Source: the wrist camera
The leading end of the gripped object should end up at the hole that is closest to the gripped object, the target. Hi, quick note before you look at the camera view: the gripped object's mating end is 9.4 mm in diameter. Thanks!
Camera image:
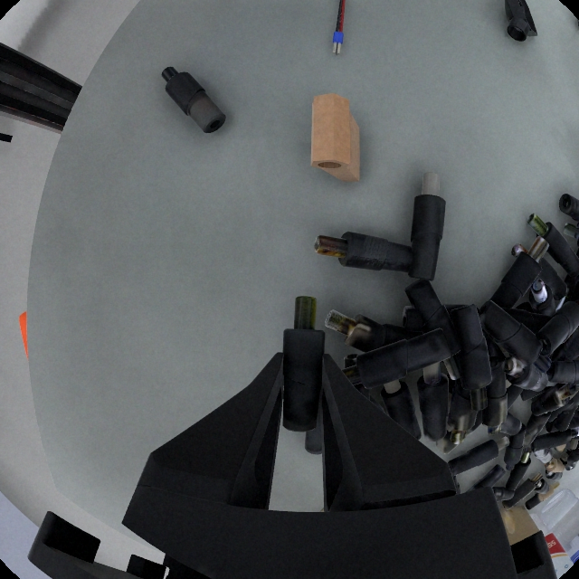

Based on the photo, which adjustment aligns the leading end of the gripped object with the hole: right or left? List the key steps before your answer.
Leading end at (305, 297), hole at (329, 165)
Gap along the axis ≈ 57.0 mm
Pushed straight in, it lands at (311, 164)
Its miss has a component of 18.6 px left
Scale that way ≈ 2.38 px/mm
Offset = 18.6 / 2.38 = 7.8 mm
=> Right
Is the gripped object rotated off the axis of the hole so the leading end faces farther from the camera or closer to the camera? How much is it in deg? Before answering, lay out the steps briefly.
If it were straight, the gripped object would be seen about 102° from end-on
It's seen about 82° from end-on
Its tail end leans 102 - 82 = 20° closer to the camera, so its leading end points farther from the camera
=> Farther, 20°
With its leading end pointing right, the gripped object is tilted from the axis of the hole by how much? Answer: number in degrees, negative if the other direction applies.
-1
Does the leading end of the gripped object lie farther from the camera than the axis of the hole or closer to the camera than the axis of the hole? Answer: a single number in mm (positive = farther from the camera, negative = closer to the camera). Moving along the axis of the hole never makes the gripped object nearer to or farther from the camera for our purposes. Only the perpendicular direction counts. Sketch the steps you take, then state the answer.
Leading end at (305, 297), hole at (329, 165)
Gap along the axis ≈ 57.0 mm
Pushed straight in, it lands at (311, 164)
Its miss has a component of 0.4 px farther from the camera
Scale that way ≈ 0.62 px/mm
Offset = 0.4 / 0.62 = 0.6 mm
=> 0.6
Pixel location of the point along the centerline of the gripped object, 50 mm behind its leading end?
(300, 412)
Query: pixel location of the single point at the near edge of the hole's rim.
(330, 161)
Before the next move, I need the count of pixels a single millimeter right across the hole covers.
2.4
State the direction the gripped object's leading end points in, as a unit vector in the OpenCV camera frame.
[0.05, -0.99, 0.16]
